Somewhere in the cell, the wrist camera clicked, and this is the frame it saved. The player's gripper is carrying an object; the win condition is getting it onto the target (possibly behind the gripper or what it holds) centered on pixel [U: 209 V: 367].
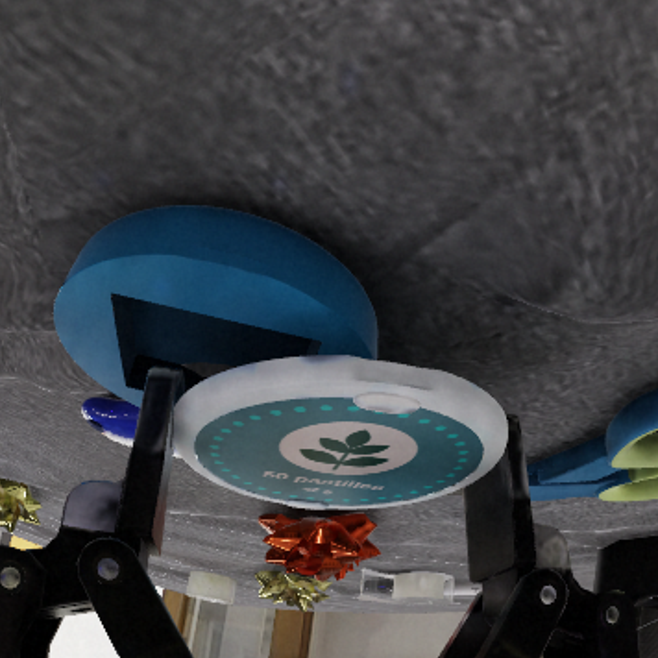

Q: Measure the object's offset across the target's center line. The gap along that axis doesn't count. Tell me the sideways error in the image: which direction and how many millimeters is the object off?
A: Right, 33.0 mm
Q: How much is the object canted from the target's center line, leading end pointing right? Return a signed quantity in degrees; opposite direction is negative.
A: -4
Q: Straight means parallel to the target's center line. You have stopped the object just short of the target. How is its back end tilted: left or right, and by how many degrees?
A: Right, 4°
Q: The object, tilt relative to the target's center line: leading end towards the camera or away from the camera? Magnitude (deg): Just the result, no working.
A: Away, 1 deg
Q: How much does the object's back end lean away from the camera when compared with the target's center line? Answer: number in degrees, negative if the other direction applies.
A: -1
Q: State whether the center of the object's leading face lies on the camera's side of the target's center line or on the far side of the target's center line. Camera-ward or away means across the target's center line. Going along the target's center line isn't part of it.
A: Far side
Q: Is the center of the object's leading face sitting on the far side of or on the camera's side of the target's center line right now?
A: Far side
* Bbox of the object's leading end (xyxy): [171, 353, 507, 494]
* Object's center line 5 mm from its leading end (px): [338, 463]
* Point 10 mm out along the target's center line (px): [199, 405]
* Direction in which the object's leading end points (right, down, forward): [0.04, -0.81, 0.59]
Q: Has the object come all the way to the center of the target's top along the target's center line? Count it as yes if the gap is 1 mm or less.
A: No
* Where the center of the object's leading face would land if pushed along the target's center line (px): [343, 402]
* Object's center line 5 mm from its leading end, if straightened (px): [336, 463]
